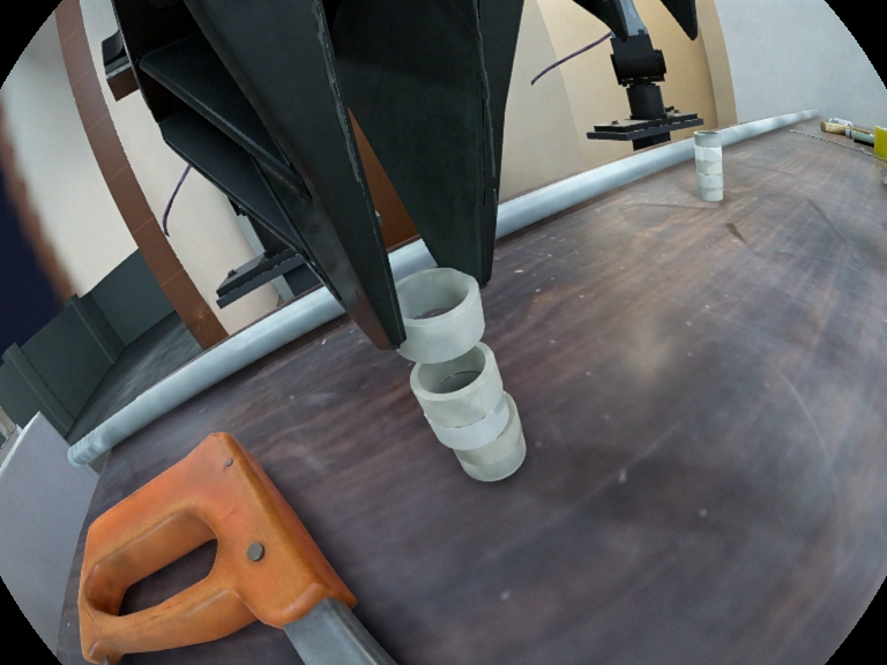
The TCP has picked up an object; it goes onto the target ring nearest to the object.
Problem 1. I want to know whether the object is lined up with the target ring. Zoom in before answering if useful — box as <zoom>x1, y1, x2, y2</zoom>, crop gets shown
<zoom>380, 260, 560, 440</zoom>
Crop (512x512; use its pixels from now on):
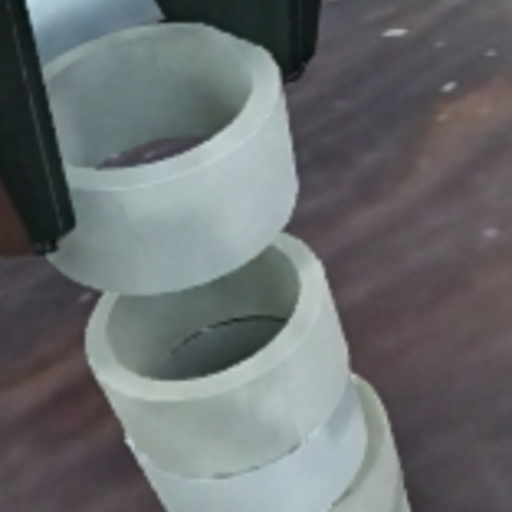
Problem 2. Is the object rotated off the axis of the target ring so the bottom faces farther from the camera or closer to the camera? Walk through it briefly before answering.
If it were straight, the object would be seen about 58° from end-on
It's seen about 51° from end-on
Its upper end leans 58 - 51 = 7° closer to the camera, so its bottom points farther from the camera
So: farther
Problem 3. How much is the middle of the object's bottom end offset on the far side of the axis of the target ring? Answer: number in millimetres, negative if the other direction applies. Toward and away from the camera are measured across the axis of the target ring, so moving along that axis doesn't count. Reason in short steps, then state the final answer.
Bottom at (166, 201), target ring at (201, 304)
Gap along the axis ≈ 9.4 mm
Pushed straight on, it lands at (202, 287)
Its miss has a component of 15.0 px farther from the camera
Scale that way ≈ 7.28 px/mm
Offset = 15.0 / 7.28 = 2.1 mm
So: +2.1
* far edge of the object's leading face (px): (138, 131)
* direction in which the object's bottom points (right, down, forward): [0.19, 0.75, 0.63]
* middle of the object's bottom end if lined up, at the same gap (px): (164, 217)
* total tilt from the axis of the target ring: 9°
